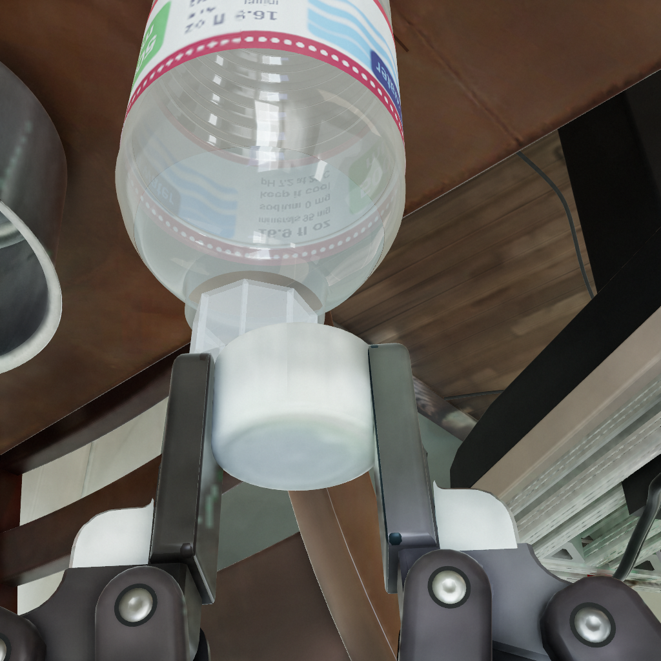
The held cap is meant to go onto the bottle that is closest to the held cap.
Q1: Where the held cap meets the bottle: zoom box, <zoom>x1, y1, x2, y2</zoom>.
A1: <zoom>120, 190, 510, 580</zoom>
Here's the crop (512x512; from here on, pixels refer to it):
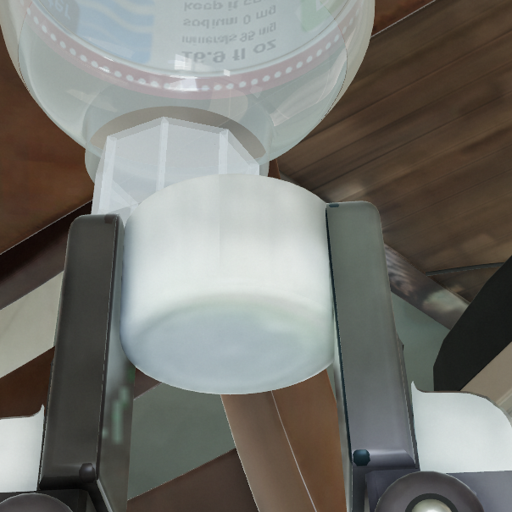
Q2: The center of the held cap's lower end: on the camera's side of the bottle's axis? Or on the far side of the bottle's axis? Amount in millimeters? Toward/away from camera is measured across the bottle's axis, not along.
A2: camera's side, 6.1 mm
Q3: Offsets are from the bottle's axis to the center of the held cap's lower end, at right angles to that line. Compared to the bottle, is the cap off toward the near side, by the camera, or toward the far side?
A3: Toward the near side, 6.1 mm.
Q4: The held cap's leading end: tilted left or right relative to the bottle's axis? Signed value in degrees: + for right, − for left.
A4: -2
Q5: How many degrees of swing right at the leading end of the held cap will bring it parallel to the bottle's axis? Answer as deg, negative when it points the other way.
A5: +2
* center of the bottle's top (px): [171, 240]
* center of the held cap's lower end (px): [232, 239]
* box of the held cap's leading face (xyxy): [123, 172, 341, 296]
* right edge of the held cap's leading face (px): [341, 241]
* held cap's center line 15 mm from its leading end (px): [234, 335]
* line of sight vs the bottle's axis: 57°
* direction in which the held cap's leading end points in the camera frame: [-0.03, -0.79, 0.61]
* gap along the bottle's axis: 3.3 mm
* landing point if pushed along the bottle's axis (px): [233, 219]
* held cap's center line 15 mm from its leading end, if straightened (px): [230, 336]
